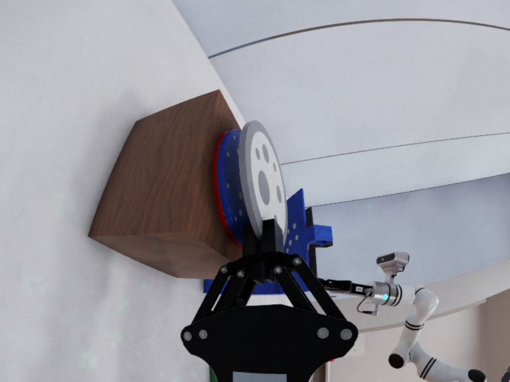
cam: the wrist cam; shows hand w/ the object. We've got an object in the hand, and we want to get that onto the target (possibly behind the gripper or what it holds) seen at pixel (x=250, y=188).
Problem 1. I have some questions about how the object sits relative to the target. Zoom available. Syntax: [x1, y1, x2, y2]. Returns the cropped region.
[130, 90, 390, 350]
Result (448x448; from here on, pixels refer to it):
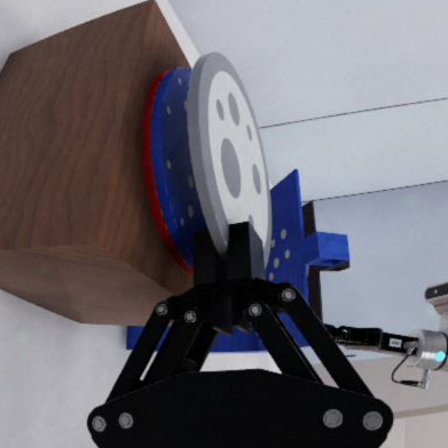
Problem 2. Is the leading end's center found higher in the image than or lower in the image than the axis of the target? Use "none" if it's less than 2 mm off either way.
none
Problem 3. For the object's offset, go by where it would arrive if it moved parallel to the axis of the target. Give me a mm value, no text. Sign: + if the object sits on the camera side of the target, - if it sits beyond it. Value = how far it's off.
11.3
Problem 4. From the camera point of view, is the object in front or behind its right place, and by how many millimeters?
In front, 11.3 mm
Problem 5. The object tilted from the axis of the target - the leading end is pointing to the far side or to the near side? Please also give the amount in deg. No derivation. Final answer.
1 deg to the far side
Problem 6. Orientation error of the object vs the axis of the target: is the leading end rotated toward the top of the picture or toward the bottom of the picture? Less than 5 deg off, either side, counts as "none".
none
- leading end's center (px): [234, 165]
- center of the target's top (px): [206, 169]
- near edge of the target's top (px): [163, 175]
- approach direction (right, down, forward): [-0.94, 0.14, 0.30]
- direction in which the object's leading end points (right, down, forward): [-0.93, 0.17, 0.32]
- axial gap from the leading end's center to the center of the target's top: 15.5 mm
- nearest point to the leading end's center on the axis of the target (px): [240, 163]
